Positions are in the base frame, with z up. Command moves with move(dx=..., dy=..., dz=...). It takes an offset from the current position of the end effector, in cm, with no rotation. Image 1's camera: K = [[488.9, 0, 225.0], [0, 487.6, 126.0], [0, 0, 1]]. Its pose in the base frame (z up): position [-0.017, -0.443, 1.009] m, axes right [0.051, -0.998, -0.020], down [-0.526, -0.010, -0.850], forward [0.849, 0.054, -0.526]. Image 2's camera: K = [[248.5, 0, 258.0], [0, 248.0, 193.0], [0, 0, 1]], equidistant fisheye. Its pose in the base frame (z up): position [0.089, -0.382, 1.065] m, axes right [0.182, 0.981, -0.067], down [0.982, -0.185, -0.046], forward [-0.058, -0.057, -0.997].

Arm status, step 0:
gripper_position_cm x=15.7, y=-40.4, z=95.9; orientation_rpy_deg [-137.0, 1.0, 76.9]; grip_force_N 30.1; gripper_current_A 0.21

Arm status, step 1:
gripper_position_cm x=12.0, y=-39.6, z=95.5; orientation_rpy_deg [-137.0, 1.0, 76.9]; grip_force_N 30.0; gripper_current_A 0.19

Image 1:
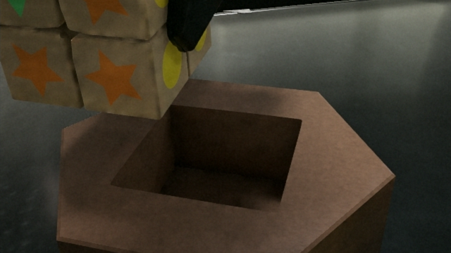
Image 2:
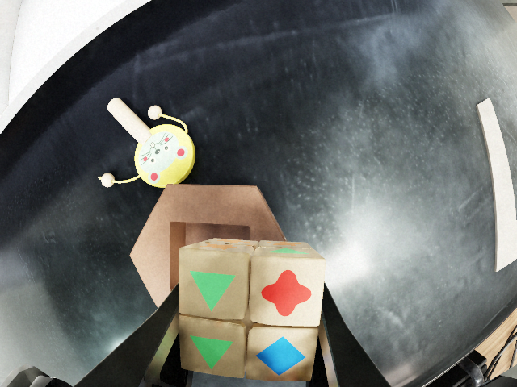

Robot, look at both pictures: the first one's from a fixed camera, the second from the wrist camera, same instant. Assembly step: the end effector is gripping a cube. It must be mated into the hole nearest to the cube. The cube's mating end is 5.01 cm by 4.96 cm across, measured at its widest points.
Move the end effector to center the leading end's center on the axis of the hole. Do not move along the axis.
move(dx=-1.1, dy=-3.2, dz=0.0)

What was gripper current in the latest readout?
0.19 A

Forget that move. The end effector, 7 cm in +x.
move(dx=7.0, dy=0.0, dz=0.0)
